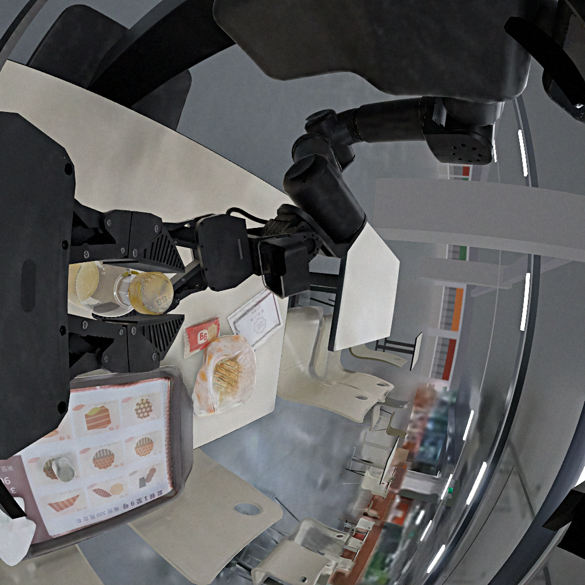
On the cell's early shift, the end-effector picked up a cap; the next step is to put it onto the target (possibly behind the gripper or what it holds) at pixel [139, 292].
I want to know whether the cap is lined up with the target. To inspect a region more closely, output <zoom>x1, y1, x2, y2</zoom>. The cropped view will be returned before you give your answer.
<zoom>100, 250, 200, 350</zoom>
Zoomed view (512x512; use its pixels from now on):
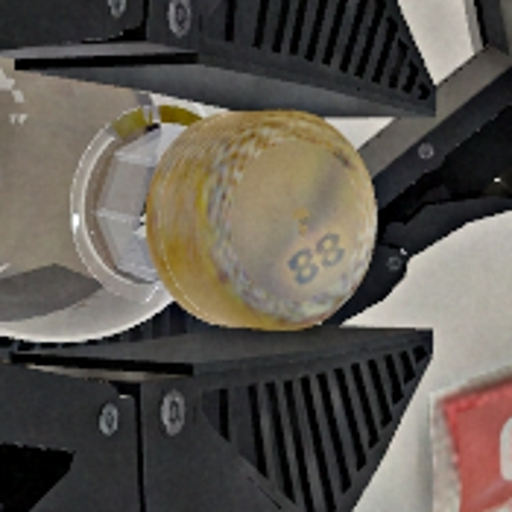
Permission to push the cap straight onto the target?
No. Swing the cap's rear end 5° down in the image, pivoting on its leading end. Shift the cap 2.4 mm away from the camera. Then push it straight on.
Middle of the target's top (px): [201, 215]
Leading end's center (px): [233, 218]
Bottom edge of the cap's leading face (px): [219, 325]
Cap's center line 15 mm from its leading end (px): [290, 220]
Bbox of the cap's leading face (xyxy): [143, 111, 317, 325]
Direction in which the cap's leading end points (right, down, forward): [-0.88, -0.01, 0.48]
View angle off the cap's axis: 32°
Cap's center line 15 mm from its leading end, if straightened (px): [287, 229]
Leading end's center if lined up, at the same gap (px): [246, 224]
